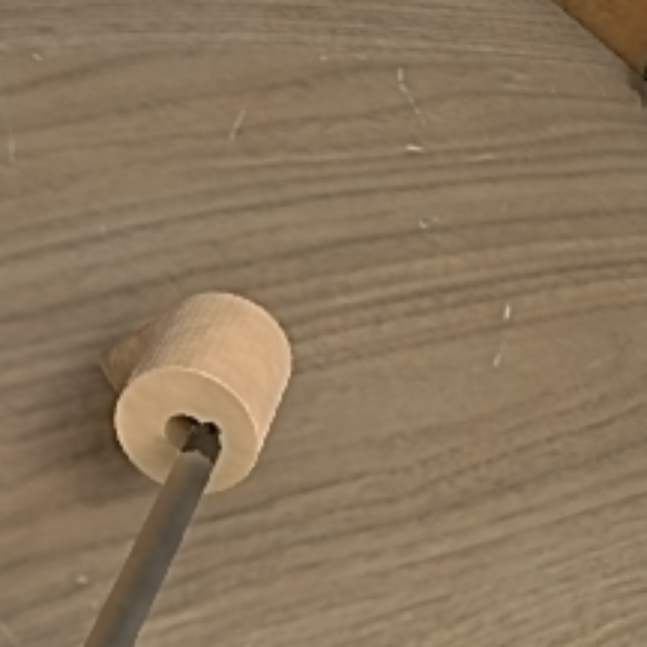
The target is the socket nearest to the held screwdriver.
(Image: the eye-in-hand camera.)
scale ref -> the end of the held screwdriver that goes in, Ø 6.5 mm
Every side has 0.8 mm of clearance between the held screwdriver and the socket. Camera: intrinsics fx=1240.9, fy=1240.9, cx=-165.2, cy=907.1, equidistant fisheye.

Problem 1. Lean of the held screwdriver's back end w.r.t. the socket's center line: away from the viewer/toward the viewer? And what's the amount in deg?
0 deg

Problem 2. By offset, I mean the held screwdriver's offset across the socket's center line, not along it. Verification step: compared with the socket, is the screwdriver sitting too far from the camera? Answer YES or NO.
NO

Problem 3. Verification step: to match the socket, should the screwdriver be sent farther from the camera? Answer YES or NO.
YES

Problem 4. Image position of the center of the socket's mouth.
[185, 433]

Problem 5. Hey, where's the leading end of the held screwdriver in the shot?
[212, 426]

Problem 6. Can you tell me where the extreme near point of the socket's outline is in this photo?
[192, 417]

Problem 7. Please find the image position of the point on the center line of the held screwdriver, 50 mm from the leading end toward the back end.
[133, 594]

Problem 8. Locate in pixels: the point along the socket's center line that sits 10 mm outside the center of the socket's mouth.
[171, 461]

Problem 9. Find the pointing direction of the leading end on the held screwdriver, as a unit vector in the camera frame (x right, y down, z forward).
[0.44, -0.77, 0.46]

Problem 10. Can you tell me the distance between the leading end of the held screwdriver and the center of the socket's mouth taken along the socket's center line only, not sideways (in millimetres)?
0.9 mm

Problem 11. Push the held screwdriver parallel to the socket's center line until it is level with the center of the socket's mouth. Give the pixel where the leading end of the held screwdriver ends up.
[213, 424]
